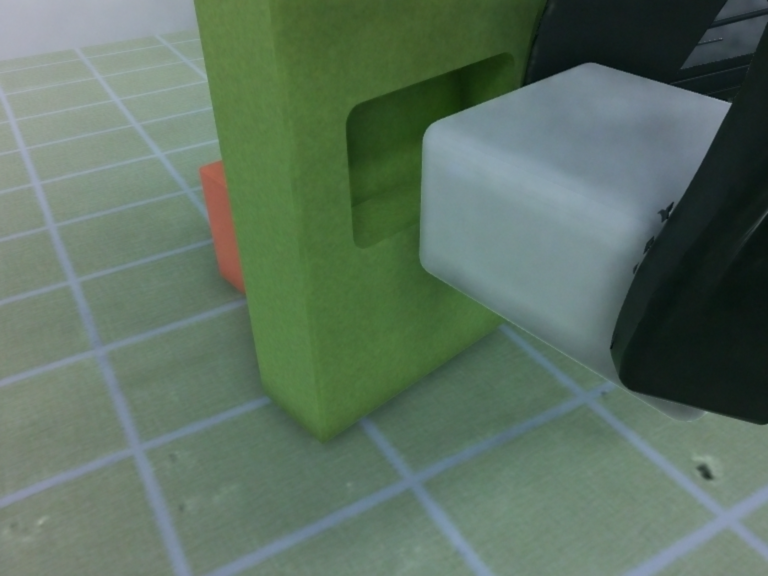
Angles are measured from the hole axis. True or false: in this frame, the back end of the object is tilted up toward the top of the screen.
False
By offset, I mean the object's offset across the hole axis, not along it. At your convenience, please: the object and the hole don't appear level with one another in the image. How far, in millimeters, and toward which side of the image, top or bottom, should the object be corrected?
Toward the bottom, 2.2 mm
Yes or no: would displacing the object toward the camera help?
No
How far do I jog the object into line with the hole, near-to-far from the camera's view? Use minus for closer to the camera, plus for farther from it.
+3.4 mm
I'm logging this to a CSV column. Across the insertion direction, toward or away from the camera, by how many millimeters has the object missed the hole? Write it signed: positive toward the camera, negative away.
3.4
